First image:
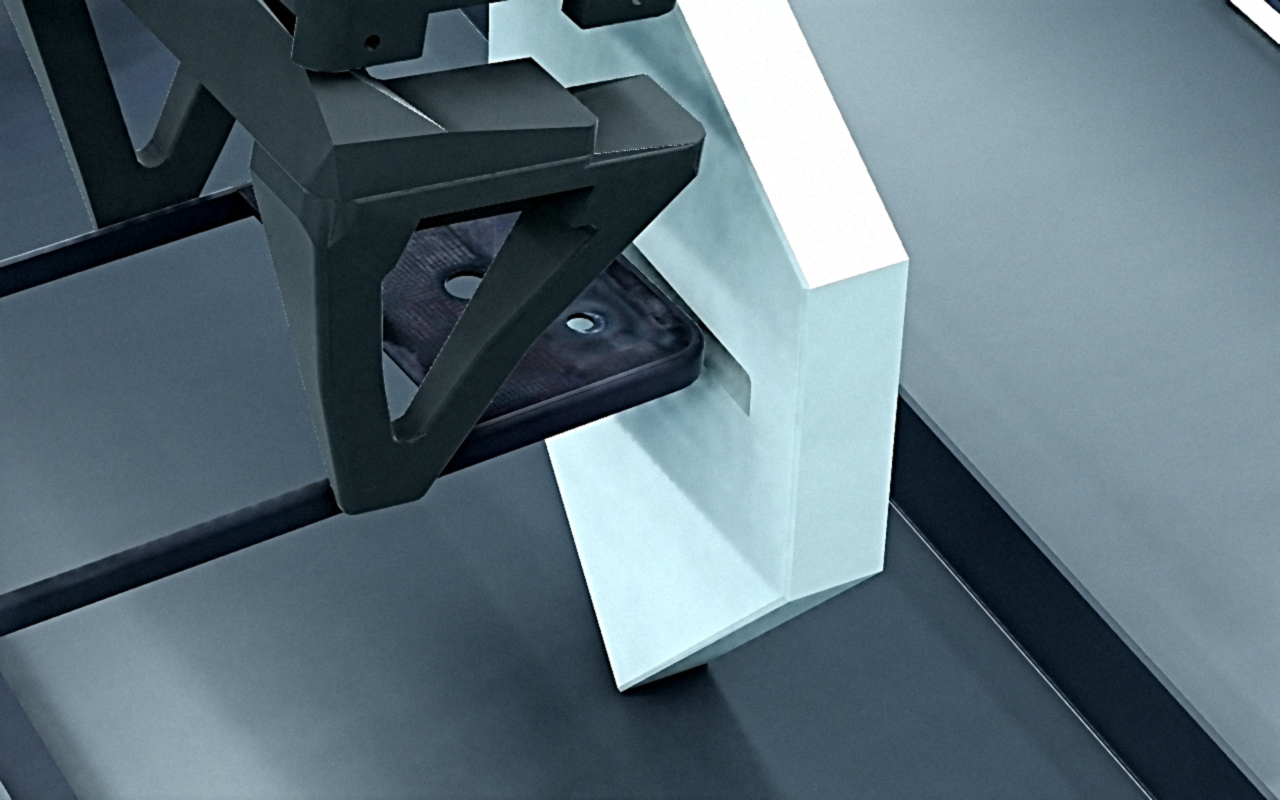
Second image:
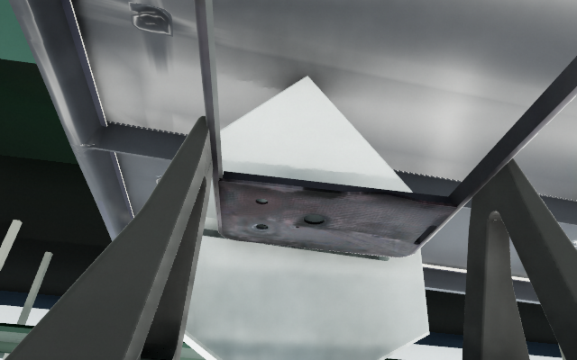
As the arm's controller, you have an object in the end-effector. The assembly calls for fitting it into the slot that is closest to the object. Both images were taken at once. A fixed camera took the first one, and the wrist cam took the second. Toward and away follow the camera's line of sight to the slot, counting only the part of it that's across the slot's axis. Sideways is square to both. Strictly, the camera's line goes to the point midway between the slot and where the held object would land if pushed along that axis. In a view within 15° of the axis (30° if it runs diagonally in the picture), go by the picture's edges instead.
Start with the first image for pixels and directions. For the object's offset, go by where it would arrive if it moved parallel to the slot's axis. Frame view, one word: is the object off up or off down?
up
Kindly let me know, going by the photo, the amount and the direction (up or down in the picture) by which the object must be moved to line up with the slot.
Down, 6.1 mm
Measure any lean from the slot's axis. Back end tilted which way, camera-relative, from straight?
Toward the camera.
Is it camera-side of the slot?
No.
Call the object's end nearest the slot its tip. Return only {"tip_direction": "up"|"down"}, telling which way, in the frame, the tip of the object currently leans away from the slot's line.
{"tip_direction": "up"}
